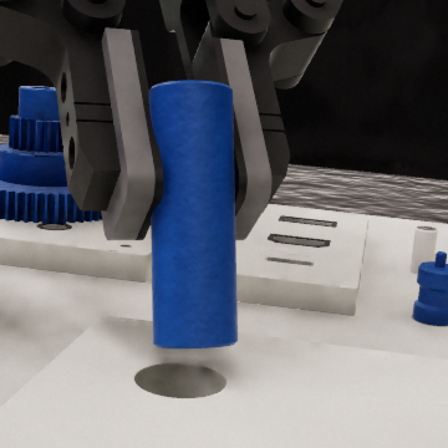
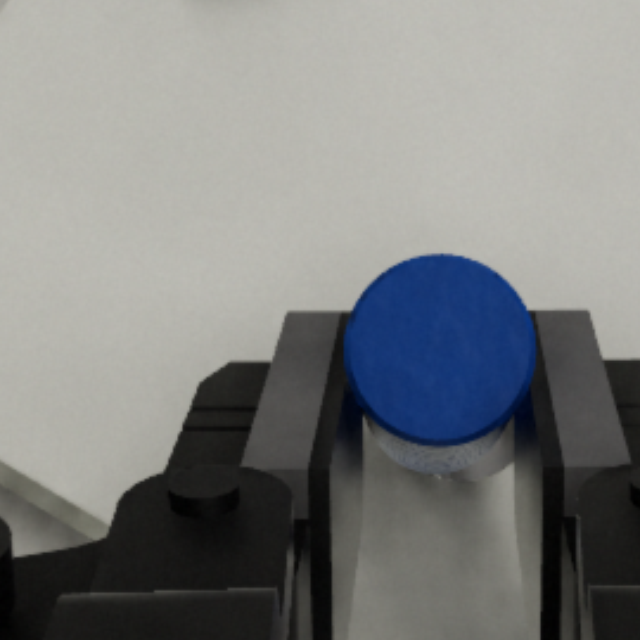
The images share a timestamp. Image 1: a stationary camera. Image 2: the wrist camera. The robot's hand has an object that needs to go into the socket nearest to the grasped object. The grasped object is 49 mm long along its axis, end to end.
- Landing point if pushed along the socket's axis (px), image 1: (193, 375)
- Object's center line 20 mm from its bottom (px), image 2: (437, 382)
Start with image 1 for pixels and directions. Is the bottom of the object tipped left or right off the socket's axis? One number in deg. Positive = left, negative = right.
-5
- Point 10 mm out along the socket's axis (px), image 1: (184, 327)
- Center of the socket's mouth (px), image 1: (180, 378)
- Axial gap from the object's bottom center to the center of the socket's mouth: 6.0 mm
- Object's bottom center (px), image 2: (436, 400)
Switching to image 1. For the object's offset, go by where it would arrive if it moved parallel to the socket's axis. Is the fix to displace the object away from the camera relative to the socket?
No
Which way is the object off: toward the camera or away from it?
Away from the camera, 2.3 mm.
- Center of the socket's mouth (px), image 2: (462, 407)
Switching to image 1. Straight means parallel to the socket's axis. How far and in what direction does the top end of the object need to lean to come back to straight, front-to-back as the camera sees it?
15° toward the camera
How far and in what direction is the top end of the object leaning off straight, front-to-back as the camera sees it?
15° away from the camera
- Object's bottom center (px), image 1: (195, 344)
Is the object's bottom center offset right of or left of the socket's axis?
Right
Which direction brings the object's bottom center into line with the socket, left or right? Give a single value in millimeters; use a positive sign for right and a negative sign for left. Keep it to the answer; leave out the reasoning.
-2.3
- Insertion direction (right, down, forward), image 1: [-0.09, 0.98, 0.20]
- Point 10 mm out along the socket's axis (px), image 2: (463, 374)
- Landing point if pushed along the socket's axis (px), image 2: (436, 419)
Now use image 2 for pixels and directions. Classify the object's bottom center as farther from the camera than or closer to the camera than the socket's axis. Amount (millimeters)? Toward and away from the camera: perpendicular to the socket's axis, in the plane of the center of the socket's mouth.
1.5 mm closer
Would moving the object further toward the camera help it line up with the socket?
No
